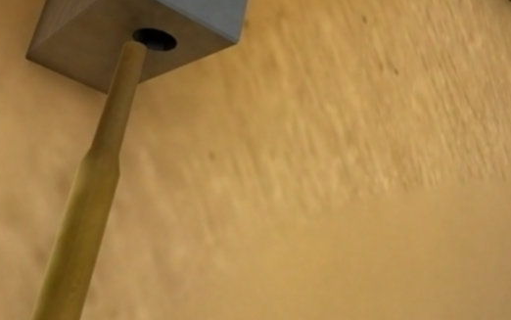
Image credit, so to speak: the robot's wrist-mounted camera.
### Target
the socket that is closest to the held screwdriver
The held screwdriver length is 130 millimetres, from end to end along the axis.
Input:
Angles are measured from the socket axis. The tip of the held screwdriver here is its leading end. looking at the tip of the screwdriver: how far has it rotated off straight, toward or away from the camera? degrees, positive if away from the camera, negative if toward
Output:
-5°
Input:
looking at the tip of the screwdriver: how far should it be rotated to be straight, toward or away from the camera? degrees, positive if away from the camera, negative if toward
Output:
+5°
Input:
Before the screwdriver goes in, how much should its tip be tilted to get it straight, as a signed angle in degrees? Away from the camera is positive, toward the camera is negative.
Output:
+5°
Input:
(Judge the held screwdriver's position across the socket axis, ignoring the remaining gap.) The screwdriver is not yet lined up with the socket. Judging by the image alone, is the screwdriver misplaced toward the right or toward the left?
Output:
Toward the left
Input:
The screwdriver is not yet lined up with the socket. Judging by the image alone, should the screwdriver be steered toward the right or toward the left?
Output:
Toward the right
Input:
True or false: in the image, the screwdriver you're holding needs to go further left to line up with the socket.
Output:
False
